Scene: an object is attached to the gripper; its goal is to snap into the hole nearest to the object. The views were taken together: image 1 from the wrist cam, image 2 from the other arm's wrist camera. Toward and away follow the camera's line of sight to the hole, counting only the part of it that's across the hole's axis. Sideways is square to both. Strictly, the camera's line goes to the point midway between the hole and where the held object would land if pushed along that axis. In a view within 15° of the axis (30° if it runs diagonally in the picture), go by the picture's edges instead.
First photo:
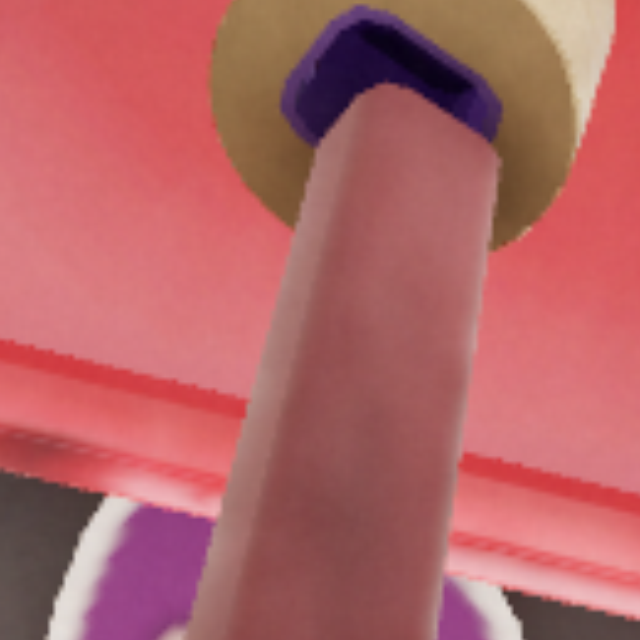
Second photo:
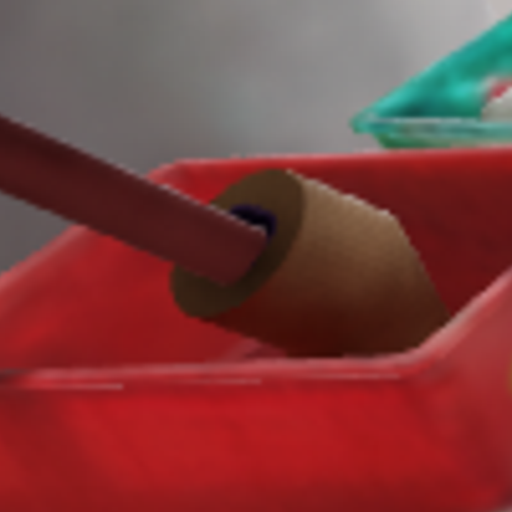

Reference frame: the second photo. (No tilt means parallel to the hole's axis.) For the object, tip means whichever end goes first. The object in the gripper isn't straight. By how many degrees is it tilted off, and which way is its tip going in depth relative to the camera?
6.3°, tip away from the camera
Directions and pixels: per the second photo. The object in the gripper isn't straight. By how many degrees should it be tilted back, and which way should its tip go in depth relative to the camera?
6.3°, tip toward the camera
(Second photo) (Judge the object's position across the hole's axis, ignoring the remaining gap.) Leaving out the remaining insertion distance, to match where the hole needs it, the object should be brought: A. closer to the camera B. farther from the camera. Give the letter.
B
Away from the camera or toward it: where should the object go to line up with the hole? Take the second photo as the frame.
Away from it
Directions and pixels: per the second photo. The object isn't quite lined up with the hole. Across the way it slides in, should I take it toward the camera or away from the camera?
away
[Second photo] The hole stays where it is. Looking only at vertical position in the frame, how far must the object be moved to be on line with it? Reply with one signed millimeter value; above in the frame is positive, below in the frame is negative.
+2 mm
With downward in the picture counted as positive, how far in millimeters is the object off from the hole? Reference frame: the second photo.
+2 mm
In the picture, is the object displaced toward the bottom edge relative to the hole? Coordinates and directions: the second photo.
Yes
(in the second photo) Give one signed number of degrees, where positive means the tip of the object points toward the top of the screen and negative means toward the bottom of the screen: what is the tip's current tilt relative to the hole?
-2.0
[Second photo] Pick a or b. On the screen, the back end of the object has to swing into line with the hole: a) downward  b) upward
a
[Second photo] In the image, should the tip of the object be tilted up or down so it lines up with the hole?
up
